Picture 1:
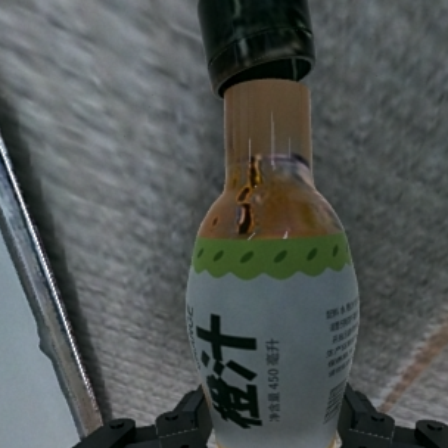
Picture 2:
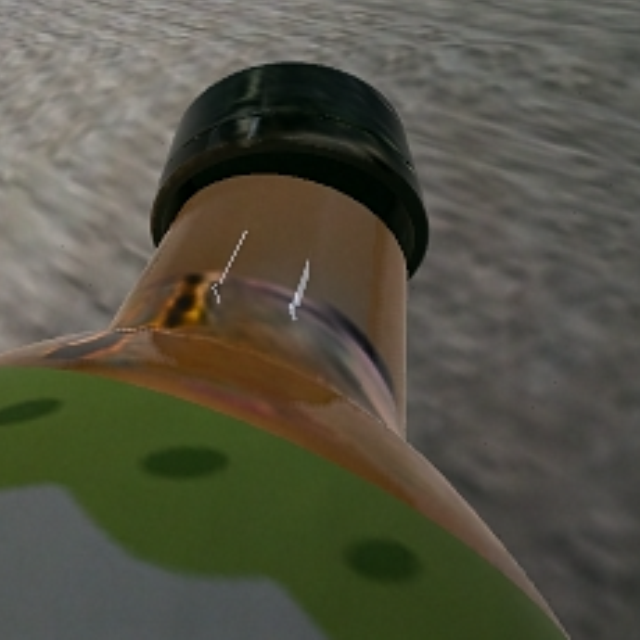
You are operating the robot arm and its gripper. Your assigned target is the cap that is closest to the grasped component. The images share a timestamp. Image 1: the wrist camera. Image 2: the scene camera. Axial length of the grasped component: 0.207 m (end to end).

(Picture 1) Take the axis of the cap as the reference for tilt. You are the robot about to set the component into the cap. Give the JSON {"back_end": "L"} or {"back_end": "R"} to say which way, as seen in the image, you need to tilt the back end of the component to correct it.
{"back_end": "R"}
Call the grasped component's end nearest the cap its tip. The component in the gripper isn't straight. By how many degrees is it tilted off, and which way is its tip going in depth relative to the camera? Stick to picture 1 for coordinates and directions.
2°, tip away from the camera
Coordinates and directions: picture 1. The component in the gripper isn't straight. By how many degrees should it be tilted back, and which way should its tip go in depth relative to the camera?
2°, tip toward the camera
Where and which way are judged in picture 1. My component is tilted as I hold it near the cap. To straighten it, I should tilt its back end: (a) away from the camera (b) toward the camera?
a
